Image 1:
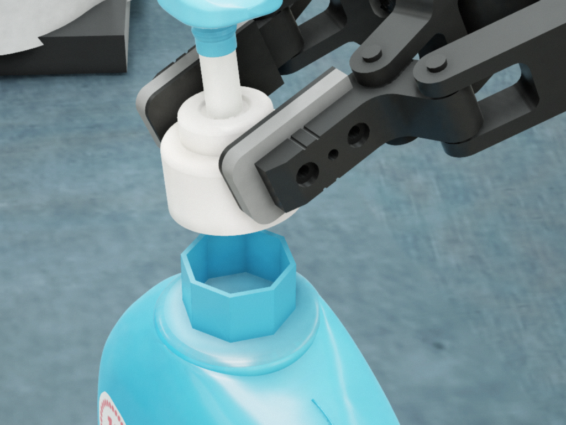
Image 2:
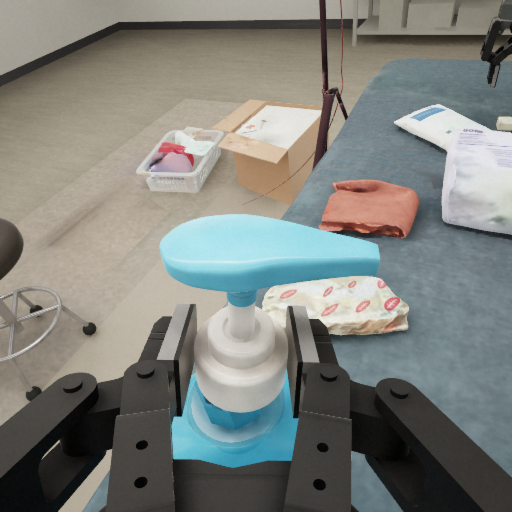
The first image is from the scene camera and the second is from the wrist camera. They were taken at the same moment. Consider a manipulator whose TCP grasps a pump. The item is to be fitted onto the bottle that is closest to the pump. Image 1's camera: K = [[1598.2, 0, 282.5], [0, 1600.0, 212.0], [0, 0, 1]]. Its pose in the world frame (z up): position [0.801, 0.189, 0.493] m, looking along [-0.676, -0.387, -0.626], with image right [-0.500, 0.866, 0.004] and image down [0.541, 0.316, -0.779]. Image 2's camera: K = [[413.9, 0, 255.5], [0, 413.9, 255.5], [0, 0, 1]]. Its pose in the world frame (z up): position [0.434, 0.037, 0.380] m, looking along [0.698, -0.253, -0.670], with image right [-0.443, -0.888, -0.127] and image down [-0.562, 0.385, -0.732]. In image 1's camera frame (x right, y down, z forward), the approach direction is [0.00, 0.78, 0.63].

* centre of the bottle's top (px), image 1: (238, 259)
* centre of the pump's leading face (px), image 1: (236, 198)
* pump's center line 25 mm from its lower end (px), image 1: (225, 113)
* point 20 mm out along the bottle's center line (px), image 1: (237, 198)
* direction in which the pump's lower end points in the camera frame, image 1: [0.10, 0.84, 0.53]
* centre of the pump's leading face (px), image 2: (241, 370)
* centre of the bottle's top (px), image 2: (228, 379)
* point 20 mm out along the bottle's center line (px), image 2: (219, 352)
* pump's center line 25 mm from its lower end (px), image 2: (241, 330)
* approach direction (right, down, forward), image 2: [0.13, 0.73, 0.67]
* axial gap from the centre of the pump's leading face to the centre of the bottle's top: 13.1 mm
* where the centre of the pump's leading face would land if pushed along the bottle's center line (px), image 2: (245, 387)
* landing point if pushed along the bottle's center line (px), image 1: (237, 237)
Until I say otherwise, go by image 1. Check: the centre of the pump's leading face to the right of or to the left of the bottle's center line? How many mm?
left, 0.1 mm
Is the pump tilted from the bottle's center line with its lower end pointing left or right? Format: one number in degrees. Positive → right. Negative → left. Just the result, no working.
6
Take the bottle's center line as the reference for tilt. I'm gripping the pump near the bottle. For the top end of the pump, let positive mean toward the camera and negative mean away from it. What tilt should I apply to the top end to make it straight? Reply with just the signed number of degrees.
7
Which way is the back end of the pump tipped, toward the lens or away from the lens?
Away from the lens
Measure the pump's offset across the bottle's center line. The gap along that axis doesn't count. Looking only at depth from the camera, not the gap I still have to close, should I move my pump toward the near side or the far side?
Toward the near side.
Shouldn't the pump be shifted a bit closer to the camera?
Yes
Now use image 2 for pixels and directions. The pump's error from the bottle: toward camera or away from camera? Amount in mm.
Toward camera, 6.5 mm.
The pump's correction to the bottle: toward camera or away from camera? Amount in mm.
Away from camera, 6.5 mm.
